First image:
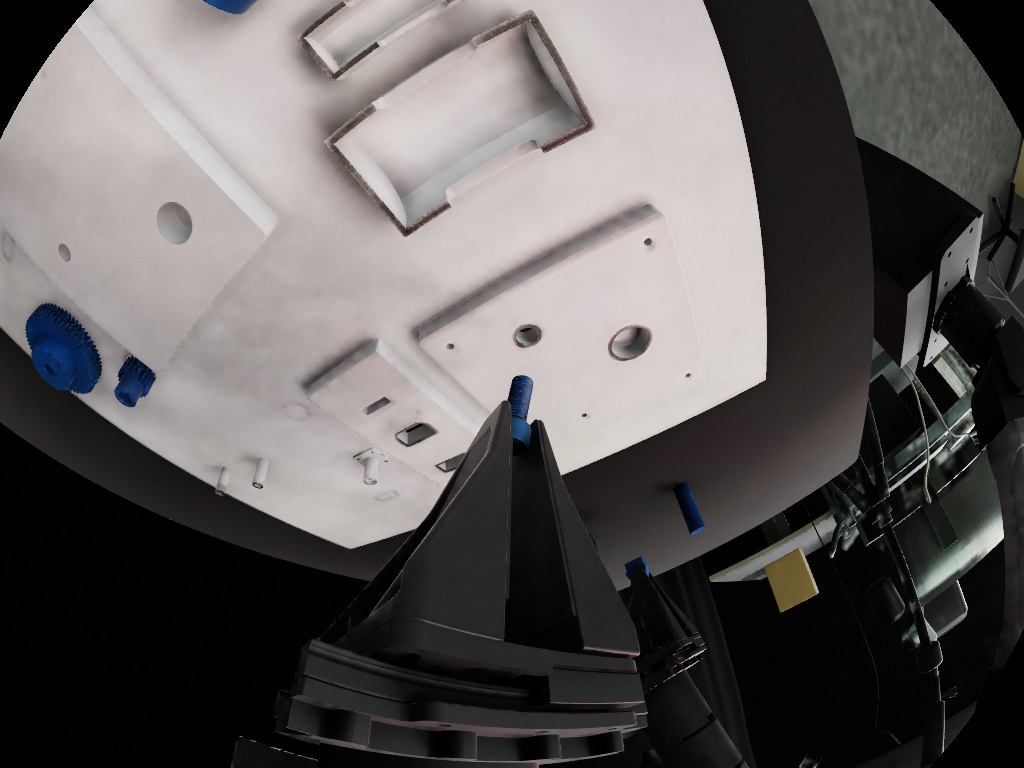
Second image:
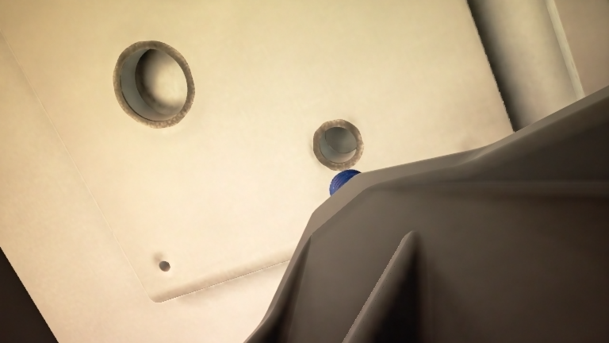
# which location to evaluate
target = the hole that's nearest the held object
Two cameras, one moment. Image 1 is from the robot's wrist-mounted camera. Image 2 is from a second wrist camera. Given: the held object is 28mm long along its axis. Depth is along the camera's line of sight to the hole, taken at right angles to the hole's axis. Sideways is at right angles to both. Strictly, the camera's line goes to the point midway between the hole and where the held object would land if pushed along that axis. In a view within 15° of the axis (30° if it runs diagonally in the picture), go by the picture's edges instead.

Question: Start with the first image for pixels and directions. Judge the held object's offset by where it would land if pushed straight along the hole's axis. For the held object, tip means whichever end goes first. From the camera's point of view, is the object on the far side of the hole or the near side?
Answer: The near side
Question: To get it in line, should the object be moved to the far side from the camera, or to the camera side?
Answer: To the far side from the camera, 1.5 mm.
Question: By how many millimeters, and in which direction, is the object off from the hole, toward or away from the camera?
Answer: 1.5 mm toward the camera
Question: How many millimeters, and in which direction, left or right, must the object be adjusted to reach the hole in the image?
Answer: 5.8 mm, right
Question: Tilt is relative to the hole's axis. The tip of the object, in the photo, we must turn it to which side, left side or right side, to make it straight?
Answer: left
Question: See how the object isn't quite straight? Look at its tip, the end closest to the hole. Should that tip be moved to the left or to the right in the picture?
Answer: Left
